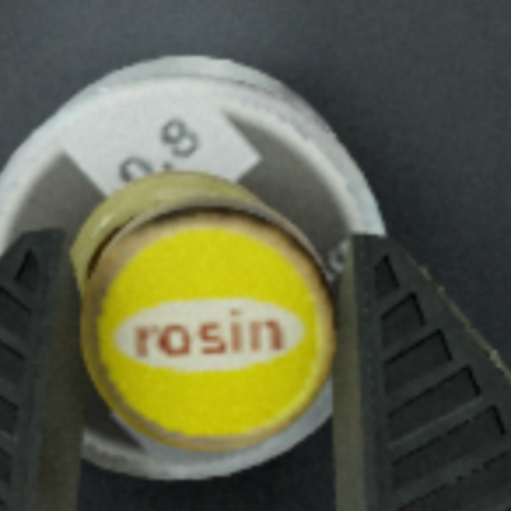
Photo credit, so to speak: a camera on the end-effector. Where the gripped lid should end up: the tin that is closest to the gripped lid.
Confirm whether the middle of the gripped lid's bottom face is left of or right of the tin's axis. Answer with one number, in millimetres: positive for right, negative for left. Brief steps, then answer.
Leading end at (210, 315), tin at (178, 303)
Gap along the axis ≈ 3.2 mm
Pushed straight on, it lands at (210, 308)
Its miss has a component of 32.7 px right
Scale that way ≈ 8.08 px/mm
Offset = 32.7 / 8.08 = 4.0 mm
Answer: 4.0
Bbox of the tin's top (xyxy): [70, 196, 286, 404]
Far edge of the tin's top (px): (169, 404)
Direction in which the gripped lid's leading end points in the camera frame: [0.00, -0.26, 0.96]
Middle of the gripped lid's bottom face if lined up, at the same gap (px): (177, 310)
